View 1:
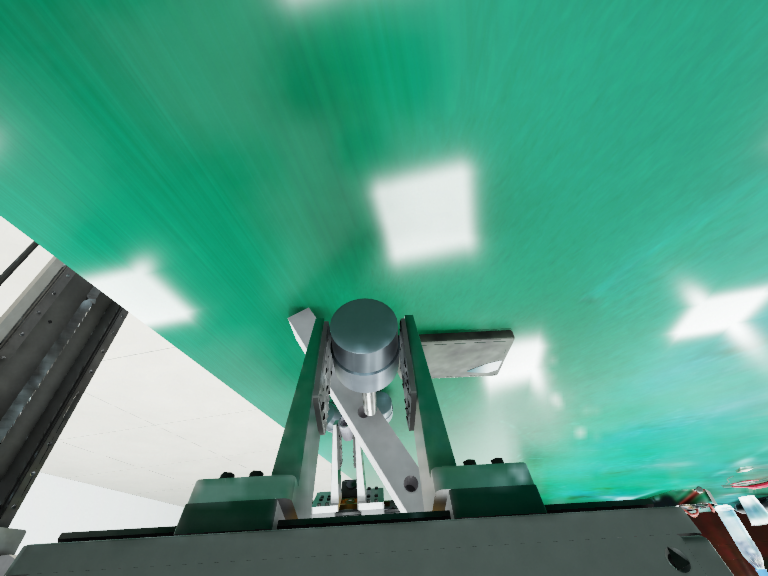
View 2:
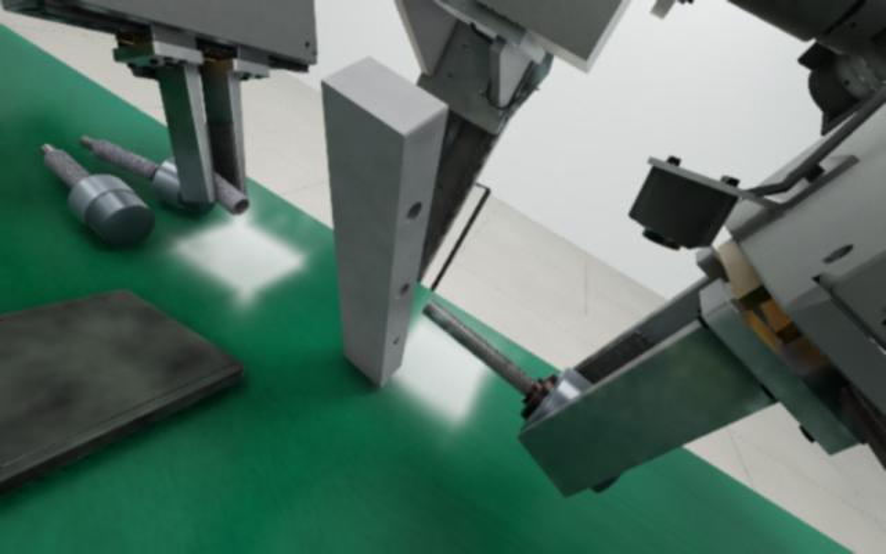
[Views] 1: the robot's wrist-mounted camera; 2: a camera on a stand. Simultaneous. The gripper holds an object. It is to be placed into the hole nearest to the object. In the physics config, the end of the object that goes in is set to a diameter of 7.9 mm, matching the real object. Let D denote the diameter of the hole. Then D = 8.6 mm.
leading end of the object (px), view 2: (428, 306)
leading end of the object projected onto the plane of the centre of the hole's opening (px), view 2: (401, 285)

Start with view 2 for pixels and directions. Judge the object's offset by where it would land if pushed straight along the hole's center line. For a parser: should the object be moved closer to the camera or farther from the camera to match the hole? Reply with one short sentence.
It should be moved farther from the camera.

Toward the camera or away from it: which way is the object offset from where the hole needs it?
Toward
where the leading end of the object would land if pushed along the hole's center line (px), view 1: (371, 418)
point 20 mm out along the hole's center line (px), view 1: (361, 399)
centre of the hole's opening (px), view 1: (364, 411)
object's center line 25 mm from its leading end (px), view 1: (369, 392)
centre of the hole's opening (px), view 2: (402, 291)

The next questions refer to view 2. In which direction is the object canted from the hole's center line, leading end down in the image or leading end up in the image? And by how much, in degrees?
0.8° up
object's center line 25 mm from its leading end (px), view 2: (475, 344)
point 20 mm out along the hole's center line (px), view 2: (437, 318)
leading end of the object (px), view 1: (370, 409)

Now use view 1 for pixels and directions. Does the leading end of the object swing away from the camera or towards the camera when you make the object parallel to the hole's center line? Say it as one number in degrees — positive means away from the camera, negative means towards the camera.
0.1
